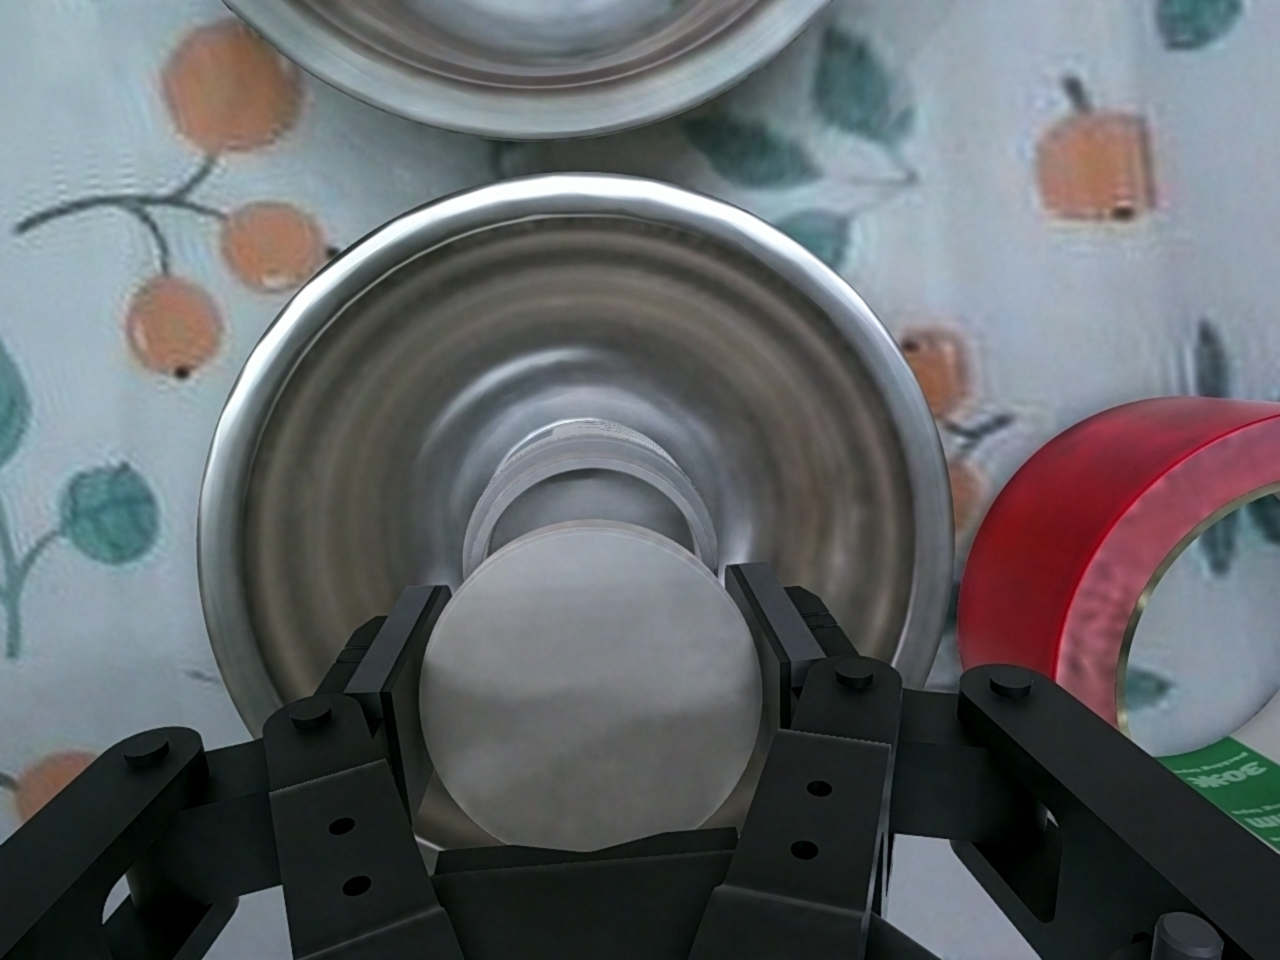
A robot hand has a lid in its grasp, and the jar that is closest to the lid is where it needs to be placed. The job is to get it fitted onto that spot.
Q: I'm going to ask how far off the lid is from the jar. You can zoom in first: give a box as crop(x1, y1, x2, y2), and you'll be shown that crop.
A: crop(300, 320, 940, 960)
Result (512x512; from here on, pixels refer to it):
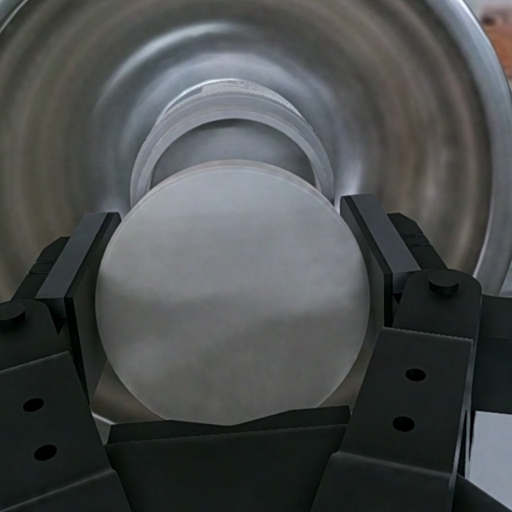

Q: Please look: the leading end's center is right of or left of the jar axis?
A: left

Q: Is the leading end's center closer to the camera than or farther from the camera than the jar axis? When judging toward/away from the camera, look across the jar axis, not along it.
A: farther

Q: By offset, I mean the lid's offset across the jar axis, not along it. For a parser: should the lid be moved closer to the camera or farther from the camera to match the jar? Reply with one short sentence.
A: It should be moved closer to the camera.

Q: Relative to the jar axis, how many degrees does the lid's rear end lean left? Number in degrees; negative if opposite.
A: 1

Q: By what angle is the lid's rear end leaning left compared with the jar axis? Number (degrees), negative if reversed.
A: 1

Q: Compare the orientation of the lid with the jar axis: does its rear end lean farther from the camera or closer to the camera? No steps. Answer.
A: closer

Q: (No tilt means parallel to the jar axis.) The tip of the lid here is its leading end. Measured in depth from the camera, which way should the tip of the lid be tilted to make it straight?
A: Toward the camera

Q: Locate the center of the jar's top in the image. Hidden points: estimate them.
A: (234, 207)

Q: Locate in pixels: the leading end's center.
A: (234, 285)

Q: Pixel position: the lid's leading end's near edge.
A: (227, 159)

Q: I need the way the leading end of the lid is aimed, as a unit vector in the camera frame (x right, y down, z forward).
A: [-0.04, -0.05, 1.00]

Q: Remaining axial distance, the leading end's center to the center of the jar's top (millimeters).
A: Hard to tell from nearly end-on: roughly 10 to 27 mm. A side view would help.

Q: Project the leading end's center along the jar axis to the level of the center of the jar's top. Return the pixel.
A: (233, 261)

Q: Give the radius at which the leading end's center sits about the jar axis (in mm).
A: 12.3 mm
